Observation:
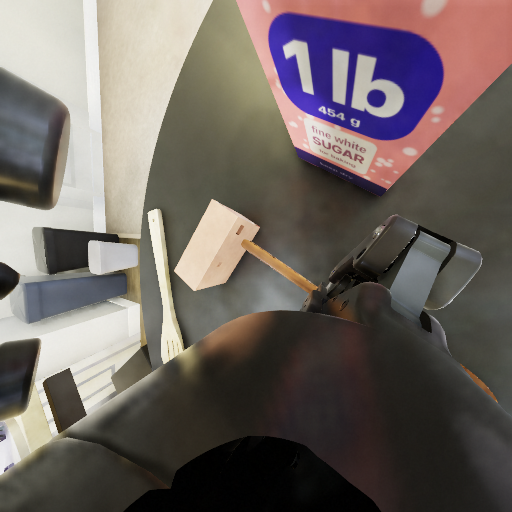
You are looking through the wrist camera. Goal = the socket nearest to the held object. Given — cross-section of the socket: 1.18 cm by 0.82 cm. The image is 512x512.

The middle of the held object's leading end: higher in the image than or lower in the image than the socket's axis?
Lower

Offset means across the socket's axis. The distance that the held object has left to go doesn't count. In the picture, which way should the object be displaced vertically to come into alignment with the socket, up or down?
Up

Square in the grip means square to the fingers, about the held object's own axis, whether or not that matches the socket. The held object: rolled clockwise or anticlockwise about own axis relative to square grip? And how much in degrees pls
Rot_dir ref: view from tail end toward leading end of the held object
Hard to tell from this view: somewhere between 43.0° clockwise and 5.0° anticlockwise. I'd look again from closer, or from another side.

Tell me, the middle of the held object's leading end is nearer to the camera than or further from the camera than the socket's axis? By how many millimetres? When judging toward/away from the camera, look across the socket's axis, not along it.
Unclear from this view: somewhere between 4.0 mm nearer and 6.0 mm further. A closer look or another angle would help.

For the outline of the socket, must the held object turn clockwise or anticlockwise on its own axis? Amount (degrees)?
Can't tell exactly from this view: somewhere between 22.0° clockwise and 25.0° anticlockwise. A closer look or another angle would help.
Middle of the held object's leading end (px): (243, 241)
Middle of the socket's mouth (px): (240, 230)
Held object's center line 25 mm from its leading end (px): (261, 254)
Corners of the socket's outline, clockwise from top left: (241, 224), (244, 225), (239, 235), (235, 234)
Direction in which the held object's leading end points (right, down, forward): [-0.79, -0.56, 0.25]
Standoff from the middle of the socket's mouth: 9.8 mm
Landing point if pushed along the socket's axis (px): (236, 236)
